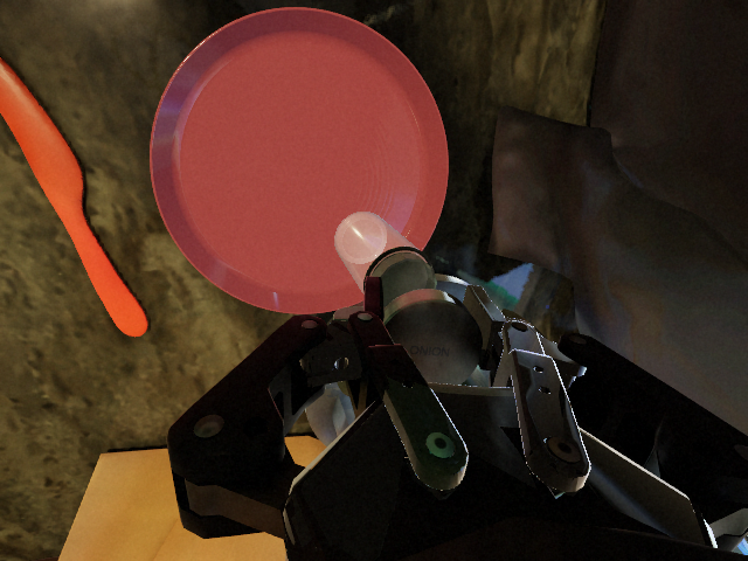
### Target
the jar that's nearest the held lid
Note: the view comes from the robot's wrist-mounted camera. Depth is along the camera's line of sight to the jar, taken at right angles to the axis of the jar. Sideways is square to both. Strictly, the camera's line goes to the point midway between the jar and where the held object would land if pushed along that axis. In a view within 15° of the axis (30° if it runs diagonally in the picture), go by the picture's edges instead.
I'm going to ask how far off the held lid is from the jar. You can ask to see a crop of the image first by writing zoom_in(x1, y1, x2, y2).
zoom_in(310, 220, 520, 430)
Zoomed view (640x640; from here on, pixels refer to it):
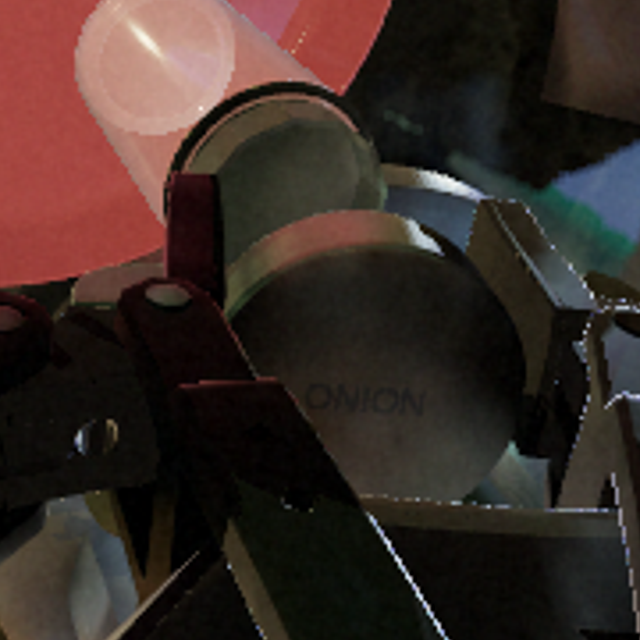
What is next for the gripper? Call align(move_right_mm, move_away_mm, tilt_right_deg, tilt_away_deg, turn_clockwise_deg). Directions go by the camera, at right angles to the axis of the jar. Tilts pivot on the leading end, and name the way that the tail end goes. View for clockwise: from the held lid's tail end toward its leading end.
align(7.6, 8.4, 8, 16, 0)
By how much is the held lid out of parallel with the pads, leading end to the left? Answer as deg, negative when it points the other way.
0
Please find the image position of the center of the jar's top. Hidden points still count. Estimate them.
[293, 212]
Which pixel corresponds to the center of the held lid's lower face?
[348, 353]
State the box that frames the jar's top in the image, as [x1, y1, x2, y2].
[196, 118, 385, 301]
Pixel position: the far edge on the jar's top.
[343, 274]
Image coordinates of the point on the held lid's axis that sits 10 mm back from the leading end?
[360, 387]
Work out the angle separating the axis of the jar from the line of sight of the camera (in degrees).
36
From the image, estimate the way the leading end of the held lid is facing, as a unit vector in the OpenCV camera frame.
[-0.03, -0.31, 0.95]
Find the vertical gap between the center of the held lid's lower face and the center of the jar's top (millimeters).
45.9
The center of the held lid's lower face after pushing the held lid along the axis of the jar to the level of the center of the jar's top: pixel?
[236, 210]
